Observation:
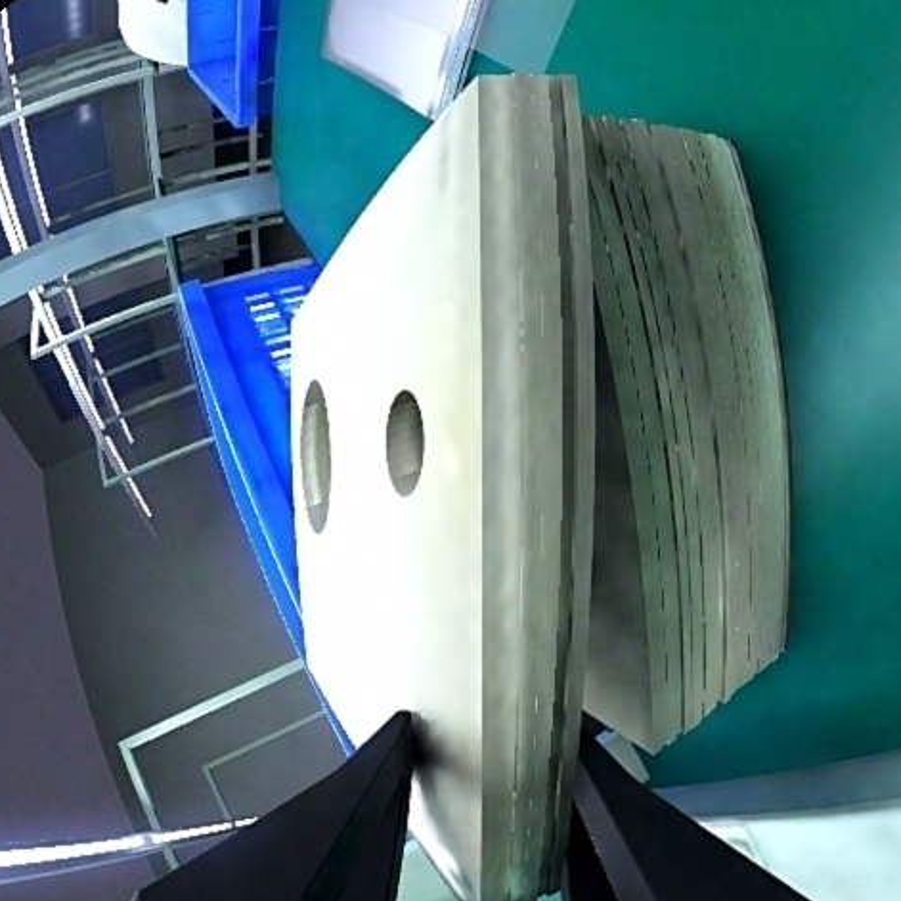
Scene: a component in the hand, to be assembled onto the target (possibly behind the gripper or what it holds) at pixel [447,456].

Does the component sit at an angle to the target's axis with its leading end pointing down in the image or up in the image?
down
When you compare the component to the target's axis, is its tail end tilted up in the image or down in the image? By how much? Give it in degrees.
15.9° up
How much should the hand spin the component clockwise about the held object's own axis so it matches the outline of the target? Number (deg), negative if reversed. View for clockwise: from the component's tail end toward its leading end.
+2.4
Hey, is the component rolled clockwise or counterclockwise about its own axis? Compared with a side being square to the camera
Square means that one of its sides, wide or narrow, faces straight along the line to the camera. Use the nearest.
clockwise
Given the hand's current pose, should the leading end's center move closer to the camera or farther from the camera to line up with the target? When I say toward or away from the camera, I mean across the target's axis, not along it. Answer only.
farther
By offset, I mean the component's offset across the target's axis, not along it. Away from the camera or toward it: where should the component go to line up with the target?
Away from it
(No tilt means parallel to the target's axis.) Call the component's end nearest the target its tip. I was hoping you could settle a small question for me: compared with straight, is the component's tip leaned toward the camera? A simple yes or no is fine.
No
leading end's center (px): x=399, y=483
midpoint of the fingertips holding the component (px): x=484, y=733
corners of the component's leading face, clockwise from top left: x=332, y=307, x=576, y=74, x=561, y=891, x=343, y=650
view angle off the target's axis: 65.0°
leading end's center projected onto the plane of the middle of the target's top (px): x=473, y=458
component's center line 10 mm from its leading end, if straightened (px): x=368, y=494
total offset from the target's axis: 18 mm
